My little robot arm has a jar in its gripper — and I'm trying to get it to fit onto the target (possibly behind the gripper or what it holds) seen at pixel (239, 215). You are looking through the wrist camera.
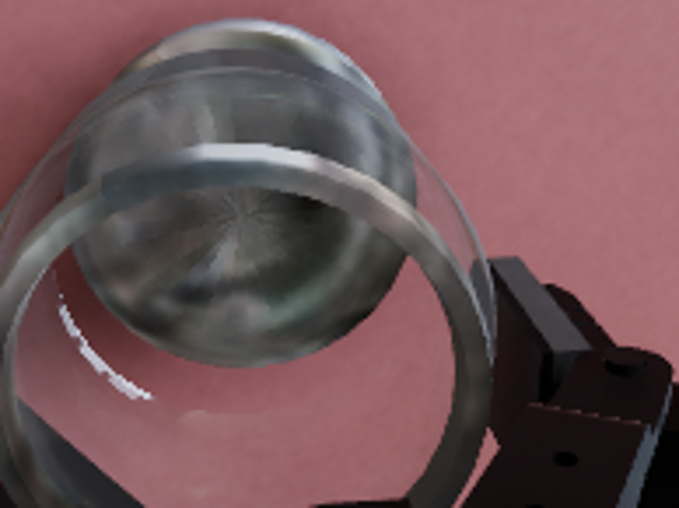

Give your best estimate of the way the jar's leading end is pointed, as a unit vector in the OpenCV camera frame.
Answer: [-0.02, -0.16, 0.99]
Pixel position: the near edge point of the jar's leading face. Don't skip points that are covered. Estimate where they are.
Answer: (243, 59)
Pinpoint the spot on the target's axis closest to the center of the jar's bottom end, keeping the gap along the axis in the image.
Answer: (238, 227)
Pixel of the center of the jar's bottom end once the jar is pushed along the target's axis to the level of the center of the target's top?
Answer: (235, 238)
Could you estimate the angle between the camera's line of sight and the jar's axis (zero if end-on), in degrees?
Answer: 18.9°
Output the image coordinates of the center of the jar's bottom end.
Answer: (234, 251)
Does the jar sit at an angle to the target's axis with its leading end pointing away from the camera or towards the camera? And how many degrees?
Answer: Away, 0.8°
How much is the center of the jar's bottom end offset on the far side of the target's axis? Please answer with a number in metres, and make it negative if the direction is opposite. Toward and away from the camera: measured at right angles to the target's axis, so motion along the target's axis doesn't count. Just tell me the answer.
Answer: +0.0048
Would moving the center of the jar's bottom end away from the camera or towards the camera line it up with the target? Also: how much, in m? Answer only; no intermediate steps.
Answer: Towards, 0.0048 m
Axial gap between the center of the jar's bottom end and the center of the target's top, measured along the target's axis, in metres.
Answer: 0.0073 m
